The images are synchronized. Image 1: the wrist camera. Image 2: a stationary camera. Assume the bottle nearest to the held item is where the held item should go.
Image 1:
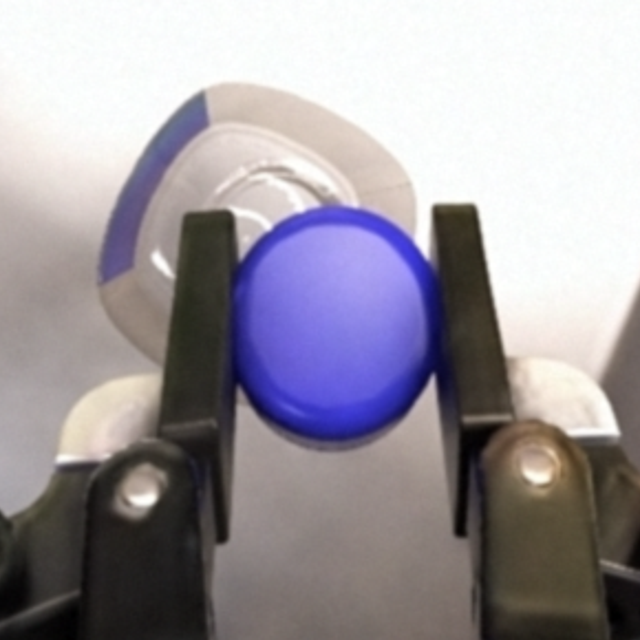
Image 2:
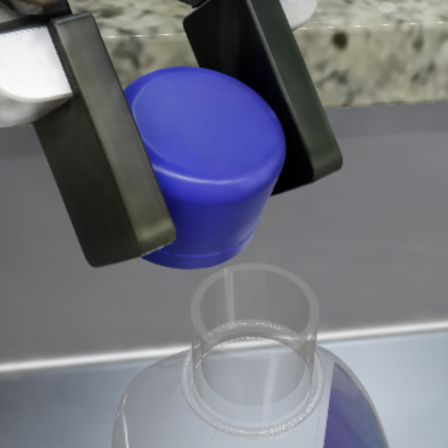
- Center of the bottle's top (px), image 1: (278, 240)
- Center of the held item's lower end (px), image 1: (333, 340)
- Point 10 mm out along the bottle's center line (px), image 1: (281, 241)
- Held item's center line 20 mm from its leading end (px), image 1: (334, 315)
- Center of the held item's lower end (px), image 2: (178, 203)
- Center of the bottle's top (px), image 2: (255, 308)
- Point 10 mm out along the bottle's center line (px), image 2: (256, 272)
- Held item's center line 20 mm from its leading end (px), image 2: (200, 129)
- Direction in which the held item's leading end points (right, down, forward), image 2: [-0.26, 0.62, 0.74]
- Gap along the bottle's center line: 21 mm
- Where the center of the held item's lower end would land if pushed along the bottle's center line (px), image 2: (181, 283)
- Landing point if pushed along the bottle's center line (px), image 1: (322, 327)
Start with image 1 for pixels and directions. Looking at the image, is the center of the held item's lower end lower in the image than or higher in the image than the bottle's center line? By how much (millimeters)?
Lower, 14 mm
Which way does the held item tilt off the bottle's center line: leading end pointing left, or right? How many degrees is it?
Right, 5°
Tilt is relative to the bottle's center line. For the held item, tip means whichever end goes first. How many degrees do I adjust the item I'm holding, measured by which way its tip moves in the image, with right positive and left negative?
-5°
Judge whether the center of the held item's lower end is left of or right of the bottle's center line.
Right
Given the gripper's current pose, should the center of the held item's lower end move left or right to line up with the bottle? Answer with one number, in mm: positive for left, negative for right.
8
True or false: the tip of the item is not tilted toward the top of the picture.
True
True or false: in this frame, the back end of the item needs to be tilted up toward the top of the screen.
False
